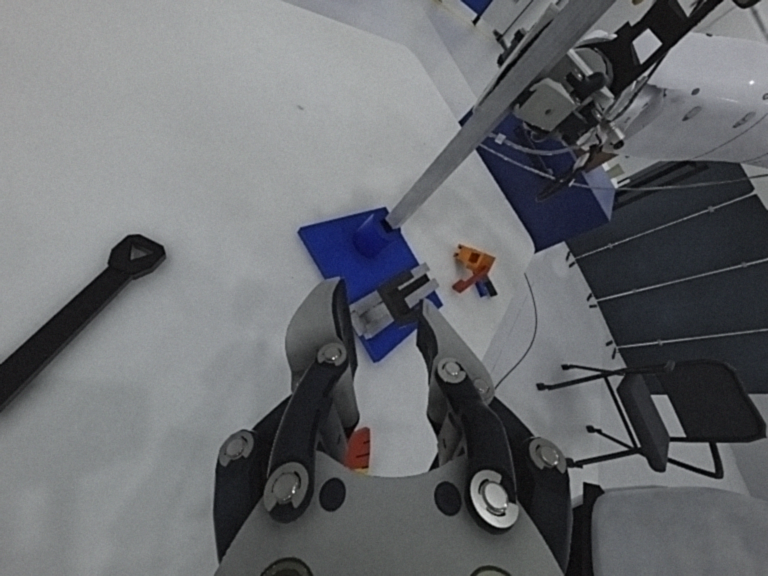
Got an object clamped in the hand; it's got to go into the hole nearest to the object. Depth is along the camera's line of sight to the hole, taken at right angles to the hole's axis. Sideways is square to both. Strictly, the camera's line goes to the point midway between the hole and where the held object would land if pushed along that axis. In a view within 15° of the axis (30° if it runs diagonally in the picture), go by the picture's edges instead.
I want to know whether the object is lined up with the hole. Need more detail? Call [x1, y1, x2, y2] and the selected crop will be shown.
[360, 160, 460, 260]
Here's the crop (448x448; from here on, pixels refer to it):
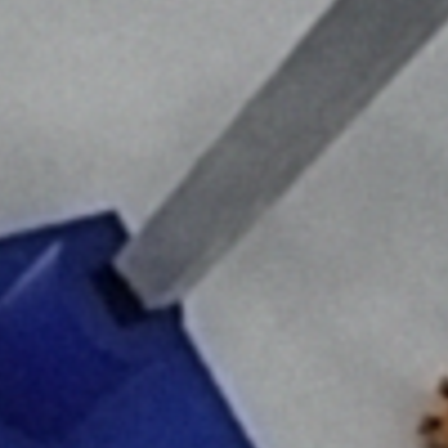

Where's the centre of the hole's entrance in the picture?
(123, 292)

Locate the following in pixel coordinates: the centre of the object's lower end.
(148, 280)

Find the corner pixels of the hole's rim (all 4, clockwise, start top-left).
(85, 269), (128, 257), (161, 313), (119, 328)

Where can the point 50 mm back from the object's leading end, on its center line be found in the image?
(298, 113)

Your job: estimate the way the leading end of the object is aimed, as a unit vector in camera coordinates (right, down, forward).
[-0.54, 0.44, 0.72]

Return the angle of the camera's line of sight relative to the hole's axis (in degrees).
51 deg

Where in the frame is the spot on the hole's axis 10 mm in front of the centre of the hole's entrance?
(150, 268)

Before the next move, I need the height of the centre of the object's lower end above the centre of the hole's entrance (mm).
7.6 mm

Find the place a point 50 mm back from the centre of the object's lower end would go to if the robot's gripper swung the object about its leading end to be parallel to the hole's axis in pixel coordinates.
(310, 138)

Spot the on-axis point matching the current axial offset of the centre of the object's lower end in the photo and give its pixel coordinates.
(144, 273)

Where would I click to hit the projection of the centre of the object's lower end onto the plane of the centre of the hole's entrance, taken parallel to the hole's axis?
(128, 298)

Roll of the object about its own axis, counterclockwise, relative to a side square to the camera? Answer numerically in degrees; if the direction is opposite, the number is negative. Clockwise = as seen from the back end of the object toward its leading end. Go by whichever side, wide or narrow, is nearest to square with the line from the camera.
-17

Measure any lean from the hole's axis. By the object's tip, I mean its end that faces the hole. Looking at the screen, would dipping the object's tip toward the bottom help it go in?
No

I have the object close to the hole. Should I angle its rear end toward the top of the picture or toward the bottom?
Bottom

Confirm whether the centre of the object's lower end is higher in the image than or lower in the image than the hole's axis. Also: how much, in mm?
Lower, 1.7 mm

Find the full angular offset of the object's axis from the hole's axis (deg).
6 deg
